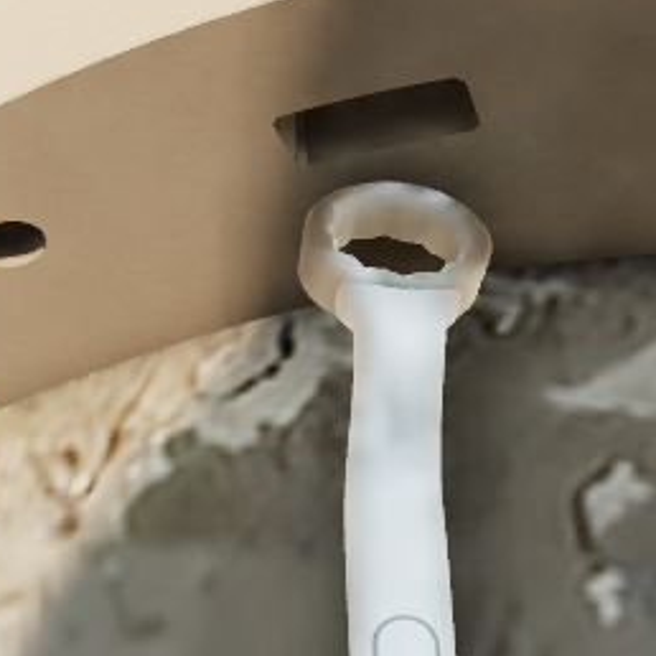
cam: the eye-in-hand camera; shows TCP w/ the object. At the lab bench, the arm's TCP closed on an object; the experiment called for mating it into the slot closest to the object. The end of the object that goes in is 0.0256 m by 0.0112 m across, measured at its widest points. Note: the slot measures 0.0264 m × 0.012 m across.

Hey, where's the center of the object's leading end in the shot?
[390, 202]
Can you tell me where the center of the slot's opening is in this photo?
[377, 121]
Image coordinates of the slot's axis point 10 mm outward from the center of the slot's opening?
[380, 162]
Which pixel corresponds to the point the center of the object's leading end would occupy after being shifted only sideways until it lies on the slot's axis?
[378, 142]
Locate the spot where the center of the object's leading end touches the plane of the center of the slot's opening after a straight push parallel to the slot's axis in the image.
[388, 182]
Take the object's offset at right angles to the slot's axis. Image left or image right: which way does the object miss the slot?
Image right
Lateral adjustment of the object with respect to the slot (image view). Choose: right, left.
Left
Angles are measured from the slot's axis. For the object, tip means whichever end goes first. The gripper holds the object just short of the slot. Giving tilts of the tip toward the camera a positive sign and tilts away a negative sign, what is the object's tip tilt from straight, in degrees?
-4°
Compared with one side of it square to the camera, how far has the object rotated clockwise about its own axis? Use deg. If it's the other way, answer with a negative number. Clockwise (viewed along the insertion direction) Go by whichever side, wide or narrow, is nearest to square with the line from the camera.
12
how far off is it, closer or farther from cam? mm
farther, 14 mm
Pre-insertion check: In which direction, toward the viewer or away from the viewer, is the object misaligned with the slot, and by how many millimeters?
Away from the viewer, 14 mm
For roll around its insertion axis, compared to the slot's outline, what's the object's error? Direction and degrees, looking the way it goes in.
Clockwise 25°
